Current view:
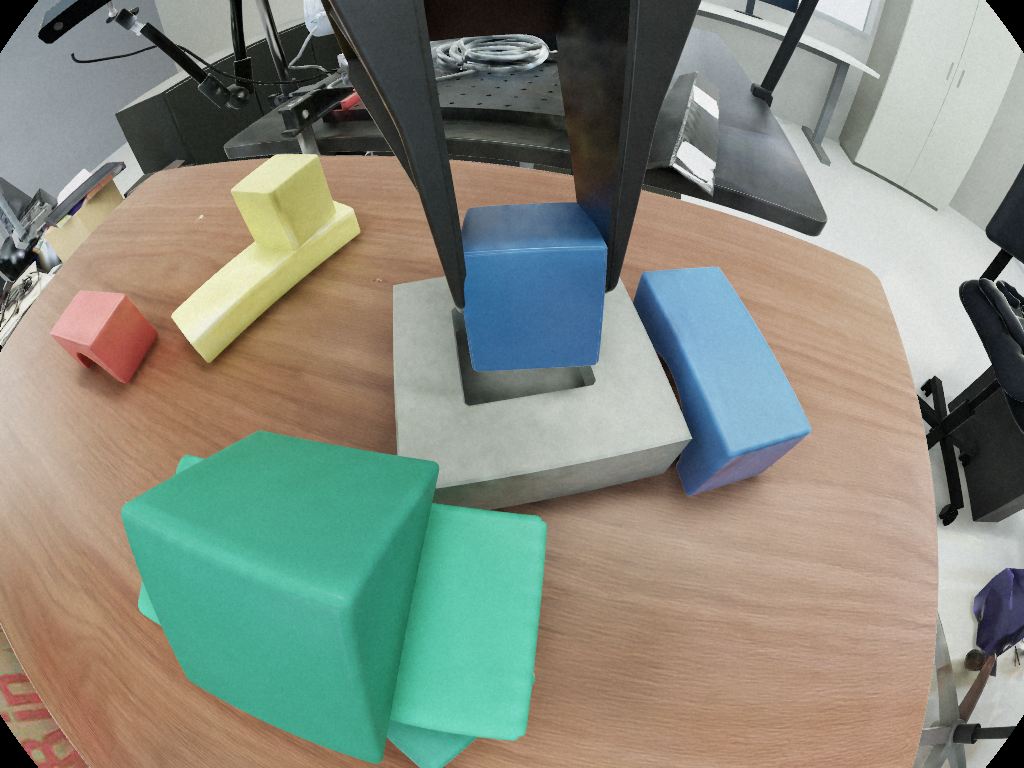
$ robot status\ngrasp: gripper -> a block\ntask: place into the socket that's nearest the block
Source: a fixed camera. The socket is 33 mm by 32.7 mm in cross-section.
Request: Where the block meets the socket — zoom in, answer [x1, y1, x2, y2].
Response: [440, 180, 720, 460]
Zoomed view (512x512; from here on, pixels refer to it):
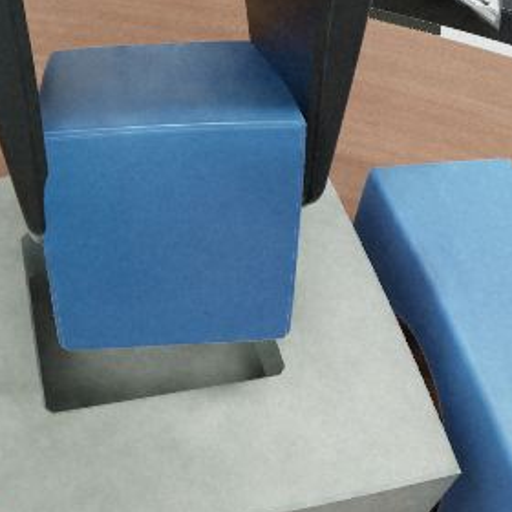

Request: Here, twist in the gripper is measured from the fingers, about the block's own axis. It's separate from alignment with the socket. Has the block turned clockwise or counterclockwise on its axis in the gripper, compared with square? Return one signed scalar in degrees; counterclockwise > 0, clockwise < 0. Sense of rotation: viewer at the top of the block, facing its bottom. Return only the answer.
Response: -7.7

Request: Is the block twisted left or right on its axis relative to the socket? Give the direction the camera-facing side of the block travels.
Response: Left

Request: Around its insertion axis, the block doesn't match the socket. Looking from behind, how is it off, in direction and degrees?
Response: Clockwise by 9.0°

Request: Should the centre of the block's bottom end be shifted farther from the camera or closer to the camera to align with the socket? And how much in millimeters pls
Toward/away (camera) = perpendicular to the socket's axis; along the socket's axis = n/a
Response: Farther, 1.3 mm

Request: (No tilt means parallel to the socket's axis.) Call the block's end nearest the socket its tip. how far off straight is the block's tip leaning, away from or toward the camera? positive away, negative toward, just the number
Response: -14.9°

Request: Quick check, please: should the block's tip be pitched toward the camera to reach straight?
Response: No

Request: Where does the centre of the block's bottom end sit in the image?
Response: (169, 280)

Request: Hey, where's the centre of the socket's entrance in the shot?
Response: (144, 297)

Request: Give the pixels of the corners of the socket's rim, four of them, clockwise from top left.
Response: (19, 233), (226, 204), (287, 373), (43, 414)

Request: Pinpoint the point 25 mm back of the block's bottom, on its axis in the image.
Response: (163, 111)

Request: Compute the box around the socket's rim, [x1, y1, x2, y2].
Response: [19, 204, 287, 414]

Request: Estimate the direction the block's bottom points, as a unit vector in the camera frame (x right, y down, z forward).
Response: [0.06, 0.74, 0.67]

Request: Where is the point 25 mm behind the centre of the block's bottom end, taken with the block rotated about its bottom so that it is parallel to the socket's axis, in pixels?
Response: (174, 140)

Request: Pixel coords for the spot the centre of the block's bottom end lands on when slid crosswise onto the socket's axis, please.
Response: (144, 273)

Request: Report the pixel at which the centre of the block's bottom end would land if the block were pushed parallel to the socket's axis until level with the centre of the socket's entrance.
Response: (168, 305)

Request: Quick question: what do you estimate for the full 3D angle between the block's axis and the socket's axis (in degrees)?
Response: 15.2 degrees
